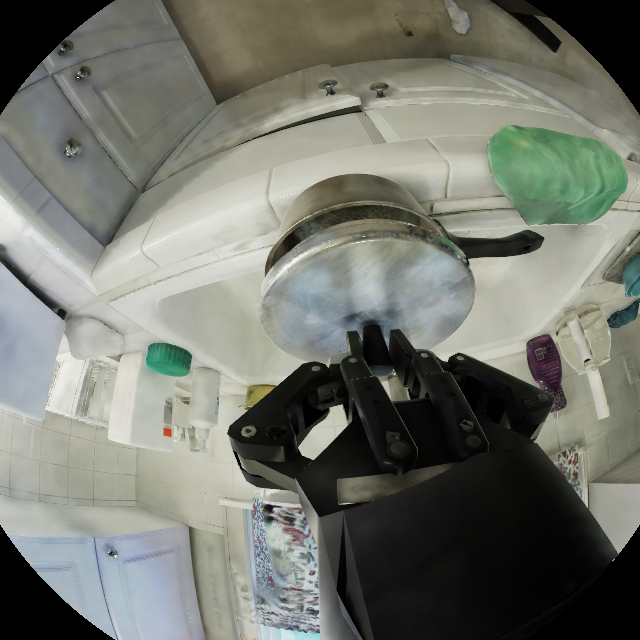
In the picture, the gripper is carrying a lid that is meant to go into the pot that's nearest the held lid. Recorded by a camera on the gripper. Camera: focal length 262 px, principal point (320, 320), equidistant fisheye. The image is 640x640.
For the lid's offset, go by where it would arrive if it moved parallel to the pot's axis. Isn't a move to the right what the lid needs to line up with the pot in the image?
No

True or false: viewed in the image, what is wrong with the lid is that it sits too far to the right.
True

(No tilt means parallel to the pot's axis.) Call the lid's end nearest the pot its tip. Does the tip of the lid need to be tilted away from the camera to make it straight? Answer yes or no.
no

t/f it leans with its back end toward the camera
true

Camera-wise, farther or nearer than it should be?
Nearer

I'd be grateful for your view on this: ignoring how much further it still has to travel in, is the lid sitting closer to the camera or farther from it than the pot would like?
closer

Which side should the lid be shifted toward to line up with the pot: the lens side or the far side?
the far side
